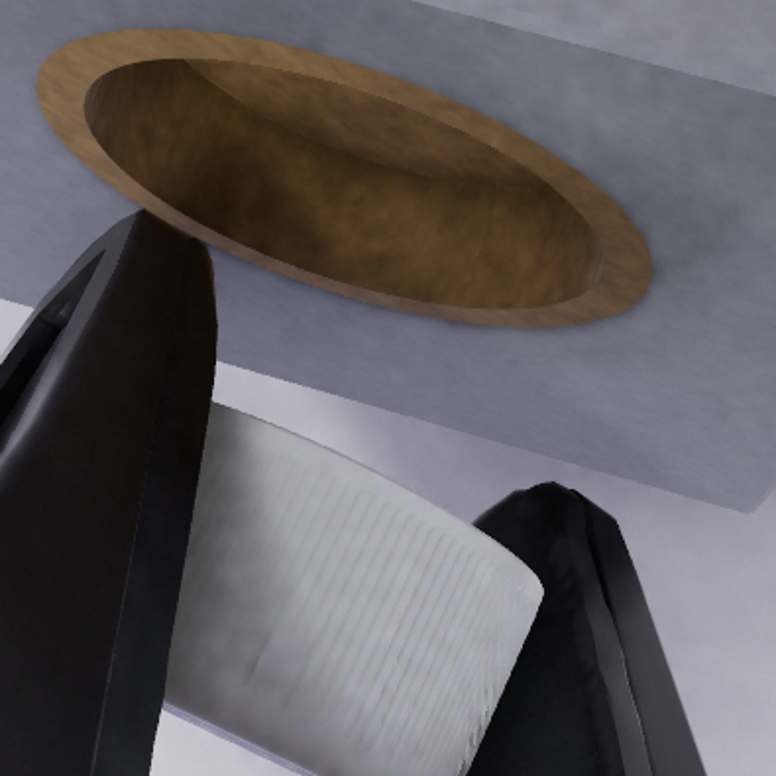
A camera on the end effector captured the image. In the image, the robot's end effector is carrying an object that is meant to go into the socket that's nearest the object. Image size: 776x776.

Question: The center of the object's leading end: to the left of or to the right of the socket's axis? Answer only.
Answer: Right
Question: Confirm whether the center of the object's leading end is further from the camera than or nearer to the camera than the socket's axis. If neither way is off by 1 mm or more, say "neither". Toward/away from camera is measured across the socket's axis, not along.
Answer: Further
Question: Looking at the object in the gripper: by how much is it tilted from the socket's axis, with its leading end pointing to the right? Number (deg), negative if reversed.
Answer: 8
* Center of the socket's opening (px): (341, 198)
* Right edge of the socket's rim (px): (596, 282)
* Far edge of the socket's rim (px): (321, 275)
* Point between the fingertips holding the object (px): (255, 487)
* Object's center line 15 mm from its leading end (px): (220, 717)
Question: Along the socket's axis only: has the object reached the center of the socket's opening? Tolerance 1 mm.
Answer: No
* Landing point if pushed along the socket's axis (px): (401, 264)
